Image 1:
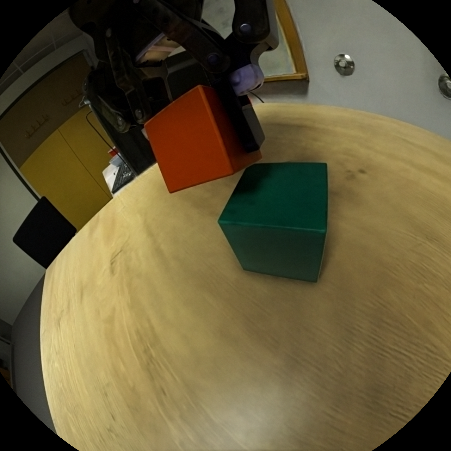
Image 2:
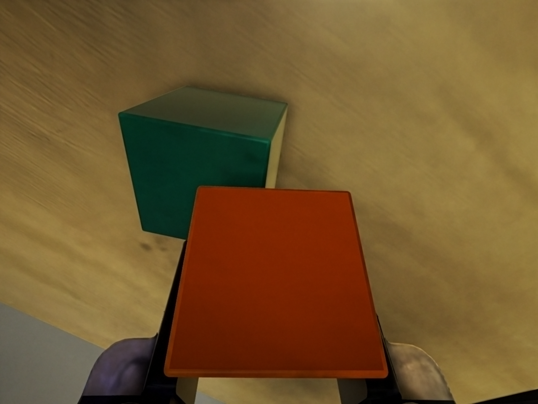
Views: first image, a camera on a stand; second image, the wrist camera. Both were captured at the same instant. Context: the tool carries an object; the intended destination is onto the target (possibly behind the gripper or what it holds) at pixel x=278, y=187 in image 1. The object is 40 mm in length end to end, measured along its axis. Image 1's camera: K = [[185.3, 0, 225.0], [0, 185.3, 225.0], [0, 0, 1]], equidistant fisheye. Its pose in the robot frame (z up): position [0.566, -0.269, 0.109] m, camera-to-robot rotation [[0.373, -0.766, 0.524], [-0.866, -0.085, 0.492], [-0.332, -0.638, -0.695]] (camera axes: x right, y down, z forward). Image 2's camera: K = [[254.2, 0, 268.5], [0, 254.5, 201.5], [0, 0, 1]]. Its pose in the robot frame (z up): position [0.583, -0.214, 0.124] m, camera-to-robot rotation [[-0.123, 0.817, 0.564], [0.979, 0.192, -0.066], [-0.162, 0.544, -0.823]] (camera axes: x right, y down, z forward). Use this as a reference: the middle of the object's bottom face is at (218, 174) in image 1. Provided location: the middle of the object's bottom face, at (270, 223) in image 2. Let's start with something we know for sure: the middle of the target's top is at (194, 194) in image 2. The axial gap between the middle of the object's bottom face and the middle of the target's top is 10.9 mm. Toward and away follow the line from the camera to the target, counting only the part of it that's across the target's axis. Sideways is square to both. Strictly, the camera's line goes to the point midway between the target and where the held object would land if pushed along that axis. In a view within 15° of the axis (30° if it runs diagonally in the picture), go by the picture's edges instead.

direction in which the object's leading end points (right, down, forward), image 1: [0.33, 0.88, 0.34]
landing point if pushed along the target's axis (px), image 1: (225, 190)
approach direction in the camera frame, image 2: [0.16, -0.54, 0.82]
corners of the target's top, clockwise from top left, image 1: (247, 162), (327, 161), (327, 232), (215, 221)
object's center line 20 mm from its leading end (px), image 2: (270, 288)
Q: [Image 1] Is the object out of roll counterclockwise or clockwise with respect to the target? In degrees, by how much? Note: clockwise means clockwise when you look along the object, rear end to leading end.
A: 2° counterclockwise
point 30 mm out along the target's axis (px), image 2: (149, 252)
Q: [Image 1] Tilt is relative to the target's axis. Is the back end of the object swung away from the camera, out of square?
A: Yes
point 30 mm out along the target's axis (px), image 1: (265, 132)
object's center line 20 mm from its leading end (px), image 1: (205, 139)
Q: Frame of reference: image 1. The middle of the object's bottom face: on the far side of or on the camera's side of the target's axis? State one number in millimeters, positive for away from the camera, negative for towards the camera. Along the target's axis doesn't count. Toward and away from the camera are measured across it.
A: 11.8
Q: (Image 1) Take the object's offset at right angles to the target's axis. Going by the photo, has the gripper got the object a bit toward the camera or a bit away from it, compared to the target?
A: A bit away from the camera, 11.8 mm.
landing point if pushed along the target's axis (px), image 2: (275, 204)
